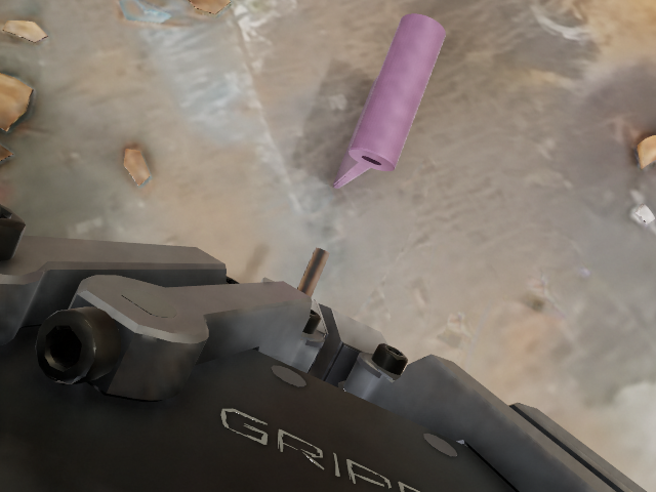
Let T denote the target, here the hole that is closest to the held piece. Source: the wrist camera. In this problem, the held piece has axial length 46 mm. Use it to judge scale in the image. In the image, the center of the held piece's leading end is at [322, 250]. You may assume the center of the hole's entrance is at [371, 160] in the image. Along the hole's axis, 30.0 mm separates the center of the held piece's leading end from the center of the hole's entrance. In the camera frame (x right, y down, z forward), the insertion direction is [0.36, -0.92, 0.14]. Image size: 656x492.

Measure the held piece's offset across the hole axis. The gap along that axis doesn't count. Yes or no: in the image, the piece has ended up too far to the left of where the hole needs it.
Yes

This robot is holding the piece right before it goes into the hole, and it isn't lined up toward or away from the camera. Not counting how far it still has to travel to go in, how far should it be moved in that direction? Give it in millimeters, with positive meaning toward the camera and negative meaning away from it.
-2 mm

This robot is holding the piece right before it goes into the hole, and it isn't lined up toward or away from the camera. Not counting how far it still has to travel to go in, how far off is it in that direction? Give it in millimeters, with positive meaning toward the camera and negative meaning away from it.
+2 mm

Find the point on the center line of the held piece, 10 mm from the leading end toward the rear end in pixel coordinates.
[309, 281]

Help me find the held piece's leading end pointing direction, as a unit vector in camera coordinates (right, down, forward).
[0.36, -0.86, 0.36]

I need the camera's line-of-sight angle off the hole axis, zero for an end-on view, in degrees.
73

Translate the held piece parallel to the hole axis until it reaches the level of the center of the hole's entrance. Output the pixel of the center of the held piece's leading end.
[360, 154]

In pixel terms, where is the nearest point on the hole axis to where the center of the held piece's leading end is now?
[334, 255]
